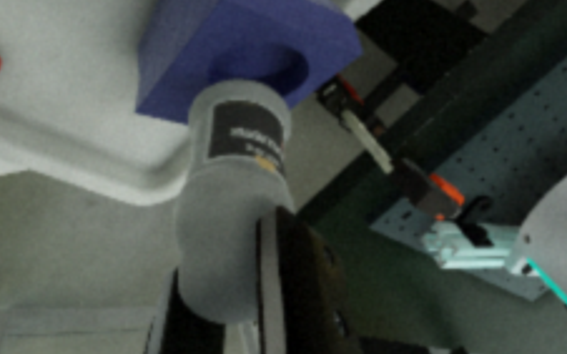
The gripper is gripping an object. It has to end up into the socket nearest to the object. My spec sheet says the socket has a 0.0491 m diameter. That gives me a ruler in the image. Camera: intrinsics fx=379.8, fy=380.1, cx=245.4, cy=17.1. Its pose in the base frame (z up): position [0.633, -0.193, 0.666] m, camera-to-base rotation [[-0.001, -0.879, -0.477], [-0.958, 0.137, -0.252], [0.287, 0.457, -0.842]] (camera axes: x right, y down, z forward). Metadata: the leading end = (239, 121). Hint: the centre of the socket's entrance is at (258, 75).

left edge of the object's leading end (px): (189, 123)
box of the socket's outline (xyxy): [206, 42, 309, 102]
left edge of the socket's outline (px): (206, 78)
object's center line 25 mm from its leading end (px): (237, 165)
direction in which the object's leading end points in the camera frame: [0.02, -0.41, 0.91]
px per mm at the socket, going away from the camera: 1.2
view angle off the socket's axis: 55 deg
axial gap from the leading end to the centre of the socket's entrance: 24 mm
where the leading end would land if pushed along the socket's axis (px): (237, 74)
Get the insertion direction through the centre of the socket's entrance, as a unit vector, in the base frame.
[0.31, -0.22, -0.92]
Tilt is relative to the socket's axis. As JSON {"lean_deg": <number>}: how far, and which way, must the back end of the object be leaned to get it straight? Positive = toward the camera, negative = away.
{"lean_deg": -23}
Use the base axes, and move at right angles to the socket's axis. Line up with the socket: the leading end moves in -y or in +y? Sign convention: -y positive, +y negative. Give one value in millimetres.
+10
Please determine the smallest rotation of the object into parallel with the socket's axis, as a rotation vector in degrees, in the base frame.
[4, -22, 7]
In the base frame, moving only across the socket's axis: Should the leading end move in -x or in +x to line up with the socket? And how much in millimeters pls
1 mm -x
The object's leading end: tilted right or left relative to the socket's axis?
right
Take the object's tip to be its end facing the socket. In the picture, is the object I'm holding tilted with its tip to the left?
No
